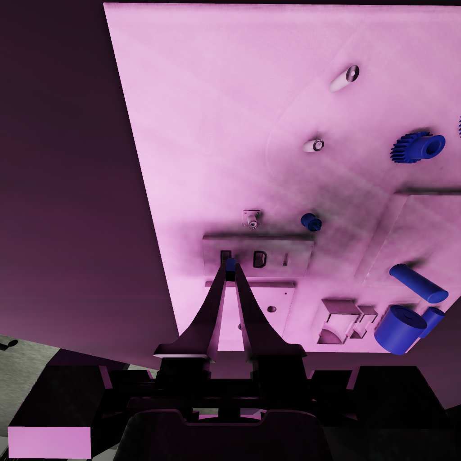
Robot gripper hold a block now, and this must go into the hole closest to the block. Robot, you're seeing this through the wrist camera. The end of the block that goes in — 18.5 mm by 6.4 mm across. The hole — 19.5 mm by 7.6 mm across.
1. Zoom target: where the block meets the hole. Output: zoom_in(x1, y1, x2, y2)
zoom_in(190, 210, 290, 310)
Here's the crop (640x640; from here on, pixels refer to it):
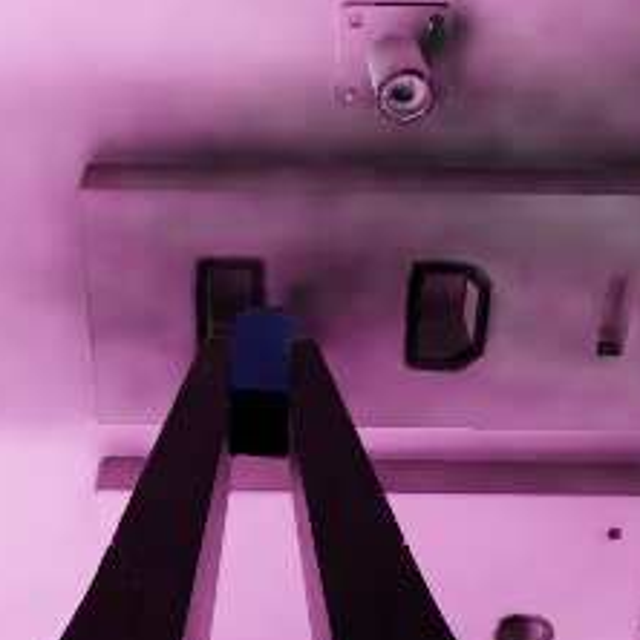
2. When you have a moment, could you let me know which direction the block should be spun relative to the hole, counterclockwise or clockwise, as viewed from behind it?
Counterclockwise
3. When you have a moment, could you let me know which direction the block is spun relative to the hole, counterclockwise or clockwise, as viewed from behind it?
Clockwise
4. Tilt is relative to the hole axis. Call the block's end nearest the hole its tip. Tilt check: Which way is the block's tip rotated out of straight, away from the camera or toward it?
The tip is rotated 20° away from the camera.
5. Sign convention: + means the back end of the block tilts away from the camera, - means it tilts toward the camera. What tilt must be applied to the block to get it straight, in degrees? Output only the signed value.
+20
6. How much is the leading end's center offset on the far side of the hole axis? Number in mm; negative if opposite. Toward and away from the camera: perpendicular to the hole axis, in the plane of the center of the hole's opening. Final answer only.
+3.8
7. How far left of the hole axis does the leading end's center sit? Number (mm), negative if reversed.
-5.5
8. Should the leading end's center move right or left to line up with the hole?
left
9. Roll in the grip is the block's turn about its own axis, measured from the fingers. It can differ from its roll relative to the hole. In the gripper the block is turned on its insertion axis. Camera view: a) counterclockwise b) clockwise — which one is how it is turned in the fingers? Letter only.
b
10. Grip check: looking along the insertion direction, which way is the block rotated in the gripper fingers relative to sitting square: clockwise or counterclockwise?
Clockwise
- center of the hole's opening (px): (230, 315)
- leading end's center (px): (261, 359)
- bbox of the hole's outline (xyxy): [207, 267, 252, 360]
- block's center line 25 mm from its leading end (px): (259, 419)
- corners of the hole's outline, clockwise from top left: (207, 267), (252, 268), (252, 360), (208, 360)
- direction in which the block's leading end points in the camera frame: [0.02, -0.10, 0.99]
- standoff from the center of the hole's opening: 6.8 mm
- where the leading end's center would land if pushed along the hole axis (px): (261, 334)
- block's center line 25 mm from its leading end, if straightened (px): (260, 472)
